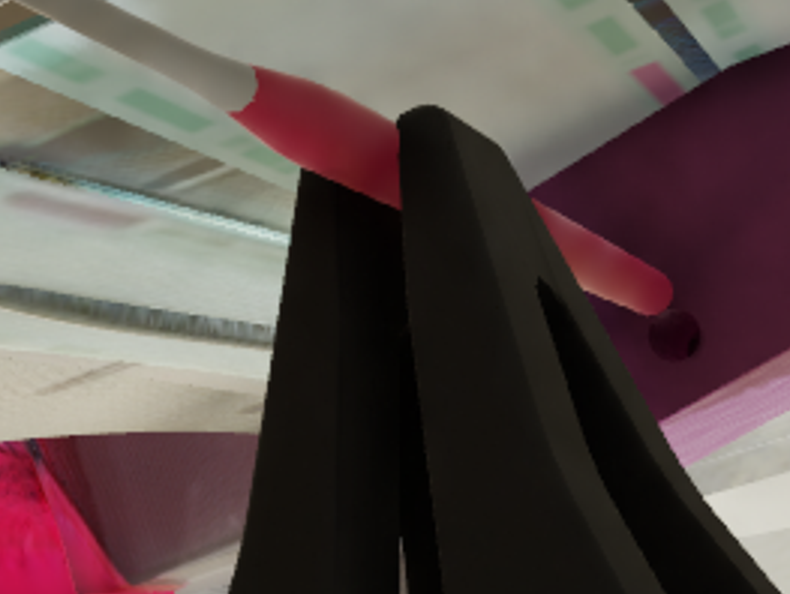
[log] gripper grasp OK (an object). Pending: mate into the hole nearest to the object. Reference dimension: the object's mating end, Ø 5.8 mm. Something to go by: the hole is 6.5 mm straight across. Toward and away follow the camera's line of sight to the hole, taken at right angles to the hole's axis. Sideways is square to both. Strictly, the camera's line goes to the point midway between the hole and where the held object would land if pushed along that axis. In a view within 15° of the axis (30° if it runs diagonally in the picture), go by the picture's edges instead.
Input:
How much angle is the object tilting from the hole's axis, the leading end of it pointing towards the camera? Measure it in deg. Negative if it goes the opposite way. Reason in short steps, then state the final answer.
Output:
Leading end at (652, 293)
50 mm back along its center line: (500, 220)
If it were straight, that would be at (509, 220)
The difference has a component of 8.0 px further from the camera
At about 10.14 px/mm, that's 8.0 / 10.14 = 0.8 mm
Its tail end leans asin(0.8 / 50) = 1° that way, so its leading end points nearer to the camera
Answer: 1
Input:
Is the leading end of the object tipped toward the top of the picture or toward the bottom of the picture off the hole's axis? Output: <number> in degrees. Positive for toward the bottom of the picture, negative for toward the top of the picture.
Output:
0
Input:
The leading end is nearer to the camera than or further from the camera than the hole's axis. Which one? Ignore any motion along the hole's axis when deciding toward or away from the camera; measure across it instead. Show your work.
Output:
Leading end at (652, 293), hole at (674, 335)
Gap along the axis ≈ 1.6 mm
Pushed straight in, it lands at (656, 295)
Its miss has a component of 33.6 px further from the camera
Scale that way ≈ 8.09 px/mm
Offset = 33.6 / 8.09 = 4.2 mm
Answer: further
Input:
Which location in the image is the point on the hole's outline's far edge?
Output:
(650, 323)
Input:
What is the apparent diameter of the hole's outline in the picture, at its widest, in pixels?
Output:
54
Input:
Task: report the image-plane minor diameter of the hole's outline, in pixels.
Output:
52
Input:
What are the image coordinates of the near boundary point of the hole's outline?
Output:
(698, 346)
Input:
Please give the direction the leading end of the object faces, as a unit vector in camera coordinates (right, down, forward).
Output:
[0.38, 0.15, 0.91]
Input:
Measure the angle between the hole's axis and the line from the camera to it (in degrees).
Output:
16
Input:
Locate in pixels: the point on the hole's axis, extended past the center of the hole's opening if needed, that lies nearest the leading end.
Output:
(670, 333)
